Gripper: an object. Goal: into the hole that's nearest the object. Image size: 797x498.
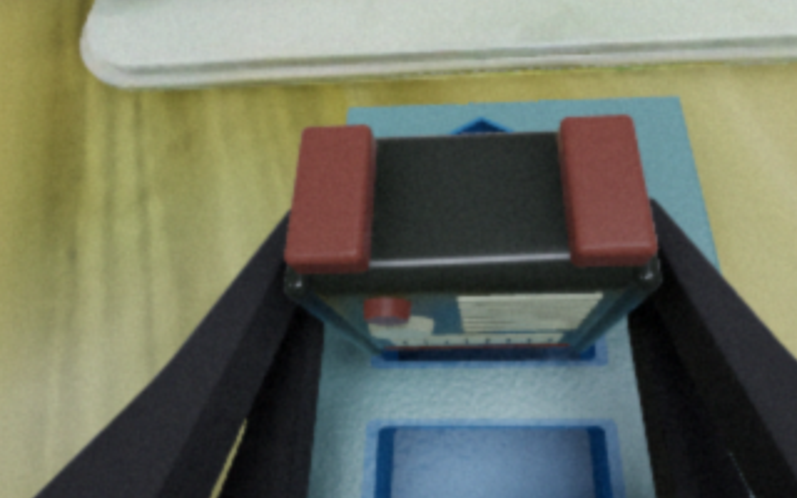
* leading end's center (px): (475,298)
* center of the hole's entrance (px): (486,304)
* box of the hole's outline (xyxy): [382, 250, 596, 361]
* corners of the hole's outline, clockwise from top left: (388,254), (583,250), (596,360), (382,361)
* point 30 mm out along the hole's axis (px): (485,267)
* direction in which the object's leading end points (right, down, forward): [0.06, 0.46, 0.89]
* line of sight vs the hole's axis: 13°
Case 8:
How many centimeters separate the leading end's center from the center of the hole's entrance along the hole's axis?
Unclear from nearly end-on: about 0 to 0.8 cm. A look from the side would help.
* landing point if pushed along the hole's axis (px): (475,303)
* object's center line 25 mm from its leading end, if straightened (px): (471,267)
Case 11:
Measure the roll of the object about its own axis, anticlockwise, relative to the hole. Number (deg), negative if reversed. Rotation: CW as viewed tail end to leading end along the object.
+1
